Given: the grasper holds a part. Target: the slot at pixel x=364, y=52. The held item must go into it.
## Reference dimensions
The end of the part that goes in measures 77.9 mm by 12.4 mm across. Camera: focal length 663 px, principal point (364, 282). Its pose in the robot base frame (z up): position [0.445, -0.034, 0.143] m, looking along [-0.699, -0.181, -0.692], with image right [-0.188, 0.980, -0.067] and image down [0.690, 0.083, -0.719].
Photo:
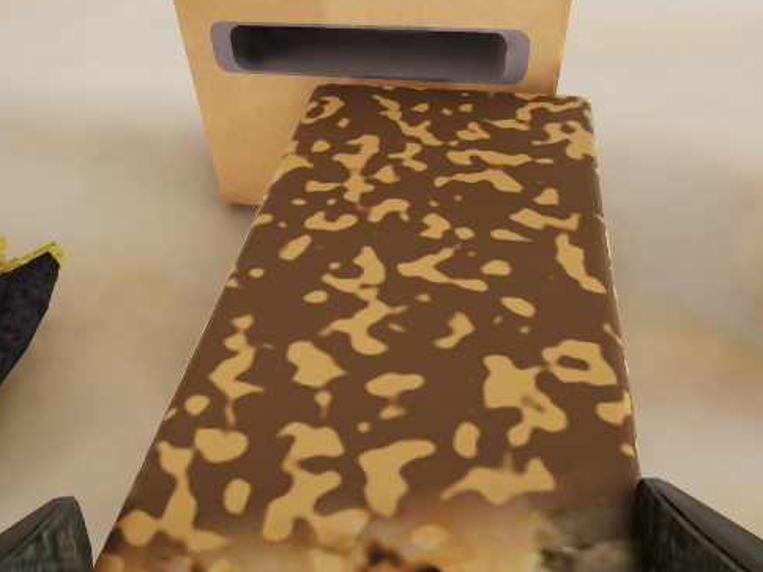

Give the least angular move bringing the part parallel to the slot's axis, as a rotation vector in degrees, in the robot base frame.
[0, -1, -1]
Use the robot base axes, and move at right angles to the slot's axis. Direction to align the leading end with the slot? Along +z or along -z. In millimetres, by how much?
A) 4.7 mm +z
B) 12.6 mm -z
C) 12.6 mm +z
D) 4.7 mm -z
C
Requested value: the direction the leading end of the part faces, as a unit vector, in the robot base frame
[-1.00, -0.01, 0.01]
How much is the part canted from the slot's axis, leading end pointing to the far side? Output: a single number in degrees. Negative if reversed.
0
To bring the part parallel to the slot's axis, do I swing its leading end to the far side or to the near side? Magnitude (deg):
0°
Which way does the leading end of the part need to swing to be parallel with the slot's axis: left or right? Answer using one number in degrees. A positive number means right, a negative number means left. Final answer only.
1
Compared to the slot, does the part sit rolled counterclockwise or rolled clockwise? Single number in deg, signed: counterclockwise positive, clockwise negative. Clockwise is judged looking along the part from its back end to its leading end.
-1
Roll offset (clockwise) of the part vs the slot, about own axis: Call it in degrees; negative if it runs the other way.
1
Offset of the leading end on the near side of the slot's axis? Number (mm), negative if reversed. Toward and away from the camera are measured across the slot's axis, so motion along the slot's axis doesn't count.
-4.8
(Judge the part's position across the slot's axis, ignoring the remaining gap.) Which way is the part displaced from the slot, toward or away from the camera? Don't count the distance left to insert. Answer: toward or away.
away
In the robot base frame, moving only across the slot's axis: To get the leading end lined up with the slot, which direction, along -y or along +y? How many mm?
-y, 24.7 mm
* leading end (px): (448, 103)
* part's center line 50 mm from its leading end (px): (429, 213)
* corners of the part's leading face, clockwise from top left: (317, 79), (590, 93), (582, 128), (320, 112)
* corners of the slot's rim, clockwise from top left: (227, 24), (508, 33), (503, 81), (236, 70)
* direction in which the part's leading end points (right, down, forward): [0.18, -0.70, 0.69]
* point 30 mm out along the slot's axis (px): (341, 105)
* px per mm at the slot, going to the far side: 3.3
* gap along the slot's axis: 4.6 mm
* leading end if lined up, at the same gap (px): (361, 59)
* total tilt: 1°
